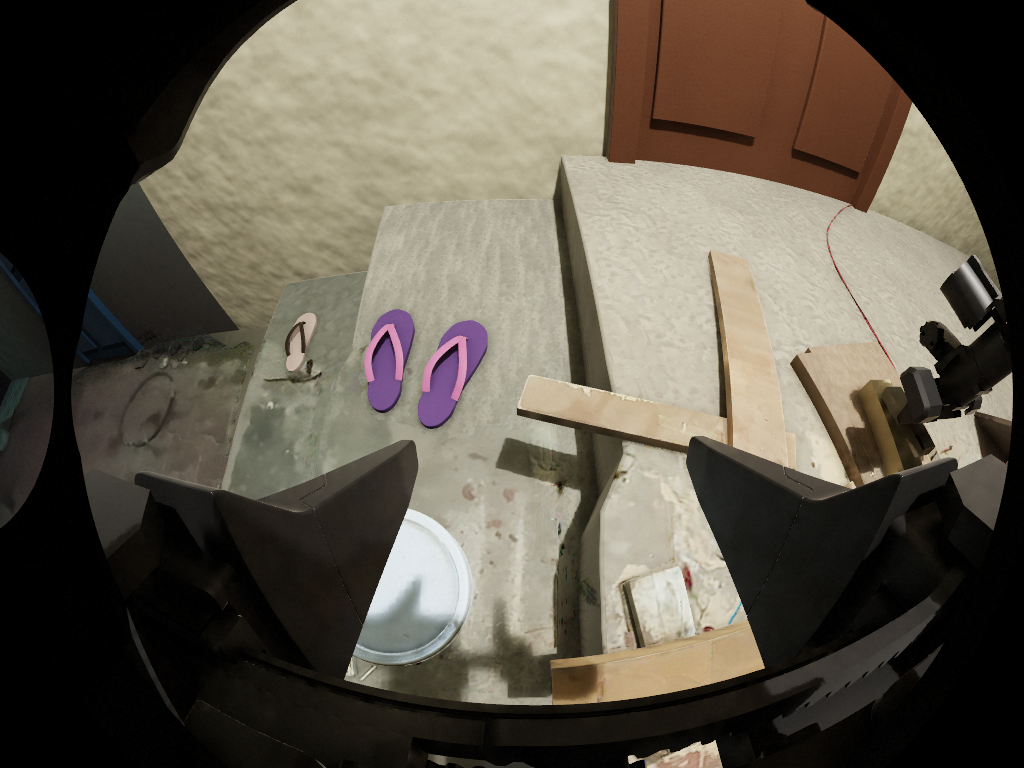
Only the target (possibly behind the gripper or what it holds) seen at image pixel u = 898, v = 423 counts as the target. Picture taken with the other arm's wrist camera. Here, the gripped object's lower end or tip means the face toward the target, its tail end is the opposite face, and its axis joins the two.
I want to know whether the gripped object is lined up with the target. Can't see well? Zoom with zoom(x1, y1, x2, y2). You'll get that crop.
zoom(810, 350, 990, 530)
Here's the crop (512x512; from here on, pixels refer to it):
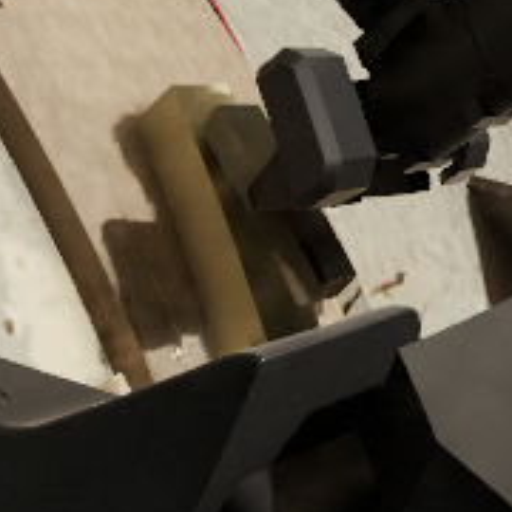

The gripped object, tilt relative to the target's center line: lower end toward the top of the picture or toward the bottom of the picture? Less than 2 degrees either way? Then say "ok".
Down

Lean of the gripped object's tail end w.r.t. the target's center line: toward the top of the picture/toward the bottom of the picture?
Up

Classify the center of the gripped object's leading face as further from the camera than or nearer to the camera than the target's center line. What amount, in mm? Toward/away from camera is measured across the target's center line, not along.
Unclear from this view: somewhere between 18 mm nearer and 5 mm nearer. I'd look again from closer, or from another side.
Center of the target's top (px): (252, 210)
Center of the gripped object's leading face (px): (269, 211)
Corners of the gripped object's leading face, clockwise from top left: (199, 128), (240, 126), (336, 297), (297, 307)
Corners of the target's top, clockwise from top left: (170, 83), (228, 82), (324, 339), (270, 357)
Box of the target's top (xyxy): [170, 82, 324, 357]
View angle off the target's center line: 59 degrees
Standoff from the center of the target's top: 14 mm
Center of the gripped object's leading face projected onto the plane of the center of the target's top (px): (252, 224)
